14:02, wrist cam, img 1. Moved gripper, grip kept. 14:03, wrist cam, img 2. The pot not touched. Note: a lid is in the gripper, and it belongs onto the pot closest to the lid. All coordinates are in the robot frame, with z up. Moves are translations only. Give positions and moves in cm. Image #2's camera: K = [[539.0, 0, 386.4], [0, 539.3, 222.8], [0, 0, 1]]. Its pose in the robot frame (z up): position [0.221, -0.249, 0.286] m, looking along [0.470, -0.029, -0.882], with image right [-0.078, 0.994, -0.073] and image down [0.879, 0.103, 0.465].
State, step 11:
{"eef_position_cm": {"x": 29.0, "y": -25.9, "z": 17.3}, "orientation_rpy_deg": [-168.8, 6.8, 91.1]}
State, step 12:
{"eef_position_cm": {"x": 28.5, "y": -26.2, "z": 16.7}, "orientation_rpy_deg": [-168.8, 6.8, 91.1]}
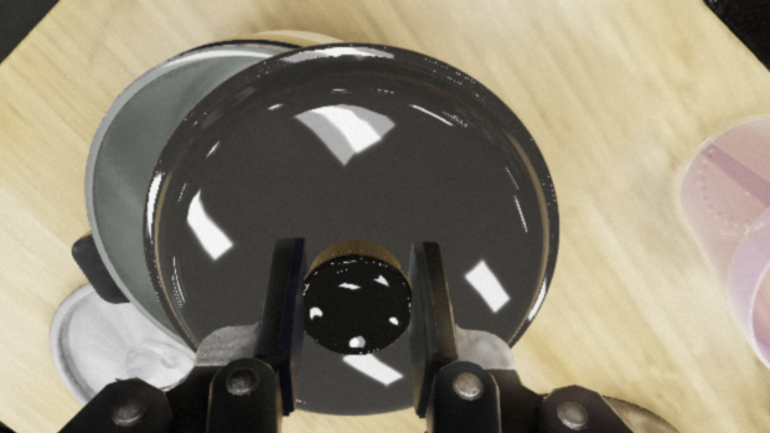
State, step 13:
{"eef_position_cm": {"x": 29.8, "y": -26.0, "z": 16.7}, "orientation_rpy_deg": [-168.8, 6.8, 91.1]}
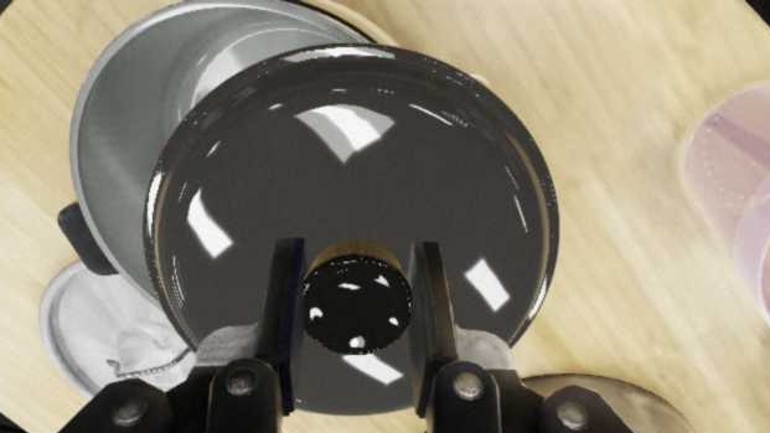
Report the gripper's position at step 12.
{"x": 28.5, "y": -26.2, "z": 16.7}
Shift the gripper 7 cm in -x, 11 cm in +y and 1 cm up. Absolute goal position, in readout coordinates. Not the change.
{"x": 22.8, "y": -15.0, "z": 17.7}
